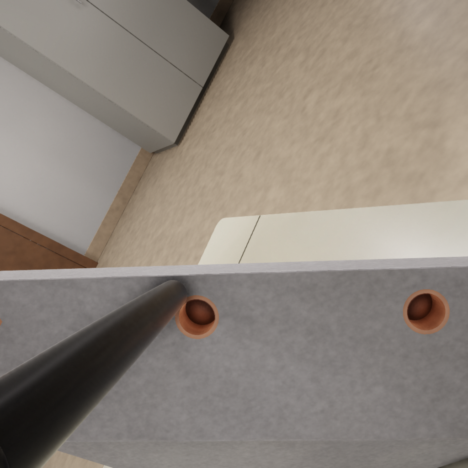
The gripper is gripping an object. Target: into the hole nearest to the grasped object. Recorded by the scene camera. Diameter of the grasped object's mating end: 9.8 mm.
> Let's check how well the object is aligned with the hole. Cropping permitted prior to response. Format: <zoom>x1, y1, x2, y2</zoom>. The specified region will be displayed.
<zoom>130, 220, 260, 350</zoom>
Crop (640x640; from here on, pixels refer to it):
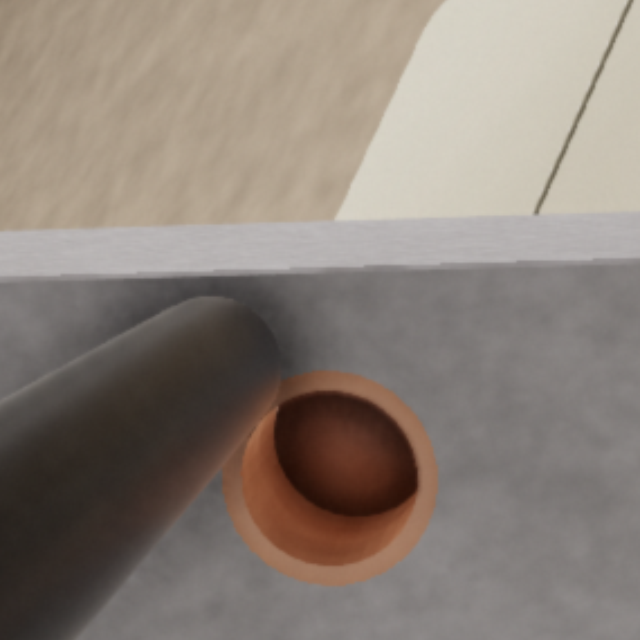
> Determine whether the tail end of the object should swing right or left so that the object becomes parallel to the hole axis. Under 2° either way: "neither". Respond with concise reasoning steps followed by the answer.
Leading end at (216, 362)
30 mm back along its center line: (98, 459)
If it were straight, that would be at (111, 467)
The difference has a component of 12.9 px left
At about 18.37 px/mm, that's 12.9 / 18.37 = 0.7 mm
Its tail end leans asin(0.7 / 30) = 1° that way, so its leading end points right
So: neither
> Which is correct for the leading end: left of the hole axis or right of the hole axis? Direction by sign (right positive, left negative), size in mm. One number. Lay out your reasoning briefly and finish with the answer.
Leading end at (216, 362), hole at (329, 478)
Gap along the axis ≈ 1.5 mm
Pushed straight in, it lands at (220, 358)
Its miss has a component of 107.9 px left
Scale that way ≈ 14.99 px/mm
Offset = 107.9 / 14.99 = 7.2 mm
So: -7.2
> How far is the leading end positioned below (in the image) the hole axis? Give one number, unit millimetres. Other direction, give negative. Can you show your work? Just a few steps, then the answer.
Leading end at (216, 362), hole at (329, 478)
Gap along the axis ≈ 1.5 mm
Pushed straight in, it lands at (220, 358)
Its miss has a component of 118.4 px up in the image
Scale that way ≈ 14.94 px/mm
Offset = 118.4 / 14.94 = 7.9 mm
So: -7.9
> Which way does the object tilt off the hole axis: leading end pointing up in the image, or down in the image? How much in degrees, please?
1° down
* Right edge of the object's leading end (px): (286, 364)
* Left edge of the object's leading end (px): (147, 361)
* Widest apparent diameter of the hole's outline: 178 px
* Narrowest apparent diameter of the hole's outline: 173 px
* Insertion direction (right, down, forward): [0.07, -0.07, 0.99]
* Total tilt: 2°
